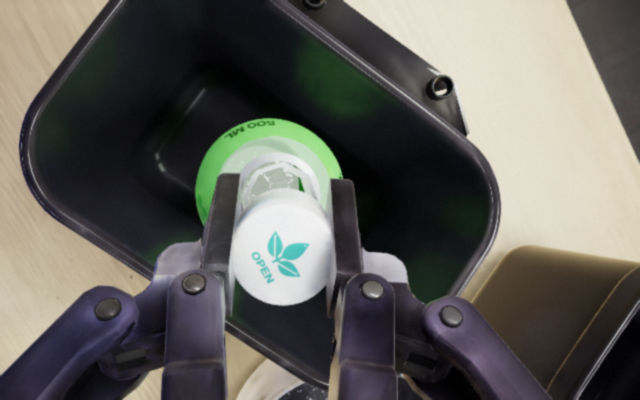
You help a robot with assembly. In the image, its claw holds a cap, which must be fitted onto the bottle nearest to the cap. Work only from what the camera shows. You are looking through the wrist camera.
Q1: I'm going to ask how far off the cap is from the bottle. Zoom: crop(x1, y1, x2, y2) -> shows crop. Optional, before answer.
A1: crop(180, 90, 400, 310)
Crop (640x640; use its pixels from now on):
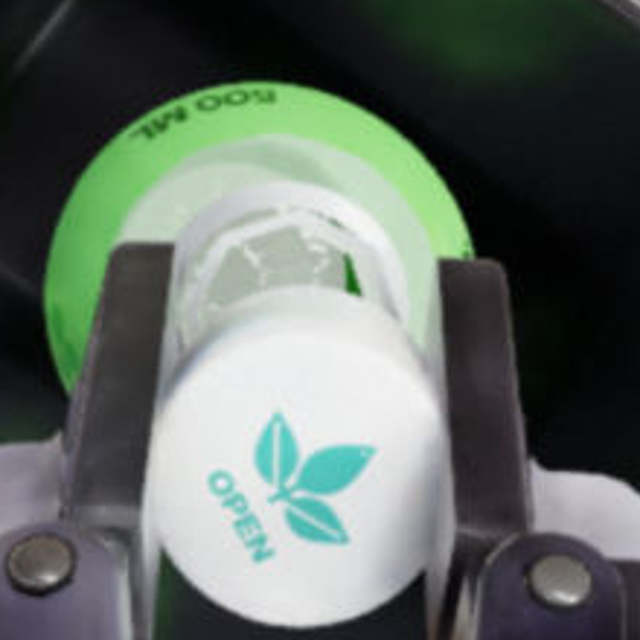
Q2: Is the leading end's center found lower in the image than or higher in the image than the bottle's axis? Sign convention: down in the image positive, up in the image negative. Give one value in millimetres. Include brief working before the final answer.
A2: Leading end at (302, 419), bottle at (293, 317)
Gap along the axis ≈ 8.4 mm
Pushed straight on, it lands at (296, 411)
Its miss has a component of 94.0 px down in the image
Scale that way ≈ 8.85 px/mm
Offset = 94.0 / 8.85 = 10.6 mm
Answer: 10.6
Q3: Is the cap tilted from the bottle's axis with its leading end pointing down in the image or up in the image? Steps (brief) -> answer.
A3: Leading end at (302, 419)
20 mm back along its center line: (302, 482)
If it were straight, that would be at (319, 444)
The difference has a component of 37.8 px down in the image
At about 10.57 px/mm, that's 37.8 / 10.57 = 3.6 mm
Its back end leans asin(3.6 / 20) = 10° that way, so its leading end points up in the image
Answer: Up
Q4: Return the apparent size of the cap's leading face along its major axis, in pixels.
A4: 276 px
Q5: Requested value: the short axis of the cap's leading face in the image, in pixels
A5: 261 px
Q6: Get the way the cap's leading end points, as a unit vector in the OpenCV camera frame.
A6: [-0.07, -0.23, 0.97]
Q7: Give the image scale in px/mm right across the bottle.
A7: 8.9
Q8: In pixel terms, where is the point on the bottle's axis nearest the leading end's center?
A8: (299, 320)
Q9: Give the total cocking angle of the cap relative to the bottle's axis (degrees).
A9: 11°
